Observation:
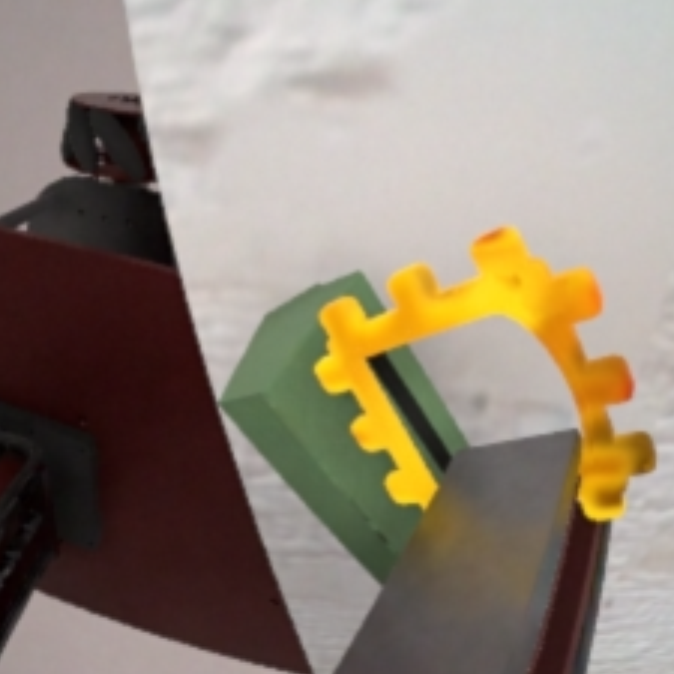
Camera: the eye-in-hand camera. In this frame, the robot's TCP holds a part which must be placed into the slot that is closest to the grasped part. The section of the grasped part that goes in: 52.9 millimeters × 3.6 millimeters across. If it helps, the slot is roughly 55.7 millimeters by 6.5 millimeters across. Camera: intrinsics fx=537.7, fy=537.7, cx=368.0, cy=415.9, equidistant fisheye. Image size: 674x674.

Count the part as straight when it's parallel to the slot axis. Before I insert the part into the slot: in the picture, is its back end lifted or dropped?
Lifted
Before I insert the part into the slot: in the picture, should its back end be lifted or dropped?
Dropped
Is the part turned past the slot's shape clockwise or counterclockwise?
clockwise
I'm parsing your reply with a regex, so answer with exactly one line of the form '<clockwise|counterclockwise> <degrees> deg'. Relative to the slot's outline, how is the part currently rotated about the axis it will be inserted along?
clockwise 9 deg
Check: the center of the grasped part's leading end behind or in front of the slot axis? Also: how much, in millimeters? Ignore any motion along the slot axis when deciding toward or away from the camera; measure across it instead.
34 mm in front
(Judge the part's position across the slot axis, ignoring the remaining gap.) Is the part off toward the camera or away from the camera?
toward the camera
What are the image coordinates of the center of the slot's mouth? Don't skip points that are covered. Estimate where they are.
(419, 421)
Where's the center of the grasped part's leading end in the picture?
(359, 436)
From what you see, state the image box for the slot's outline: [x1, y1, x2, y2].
[360, 331, 466, 494]
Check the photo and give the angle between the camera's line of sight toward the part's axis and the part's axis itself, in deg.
49
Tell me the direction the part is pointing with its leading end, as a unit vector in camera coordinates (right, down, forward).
[-0.75, 0.19, 0.64]
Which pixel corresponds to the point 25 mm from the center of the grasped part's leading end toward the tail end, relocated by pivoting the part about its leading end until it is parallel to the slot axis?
(468, 421)
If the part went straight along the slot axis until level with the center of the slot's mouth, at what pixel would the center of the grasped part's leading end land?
(328, 440)
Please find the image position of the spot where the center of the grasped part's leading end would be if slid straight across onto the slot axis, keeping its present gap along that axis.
(447, 417)
